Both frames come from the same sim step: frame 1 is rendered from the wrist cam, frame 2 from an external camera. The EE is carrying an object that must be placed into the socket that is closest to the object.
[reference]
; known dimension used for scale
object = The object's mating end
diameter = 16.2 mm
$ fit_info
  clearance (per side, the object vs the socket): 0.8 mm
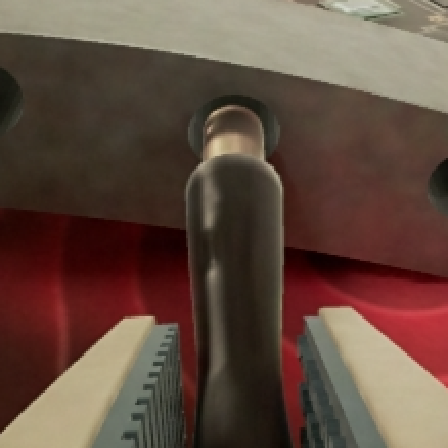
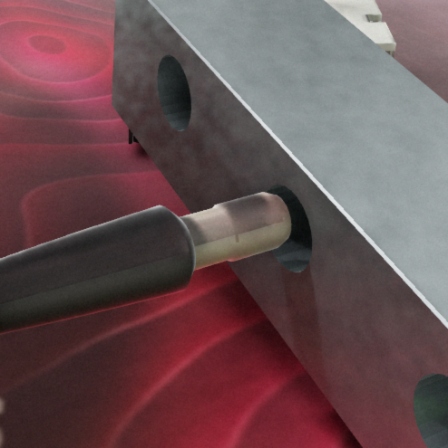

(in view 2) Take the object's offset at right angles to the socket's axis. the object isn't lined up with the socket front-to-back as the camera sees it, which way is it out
forward, toward the camera

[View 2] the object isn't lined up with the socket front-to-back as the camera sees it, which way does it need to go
back, away from the camera

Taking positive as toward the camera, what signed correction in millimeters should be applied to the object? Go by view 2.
-1.5 mm

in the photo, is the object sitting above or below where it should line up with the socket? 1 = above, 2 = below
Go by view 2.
1

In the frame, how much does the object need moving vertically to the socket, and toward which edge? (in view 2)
2.5 mm, toward the bottom edge

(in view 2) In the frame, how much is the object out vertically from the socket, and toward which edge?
2.5 mm, toward the top edge
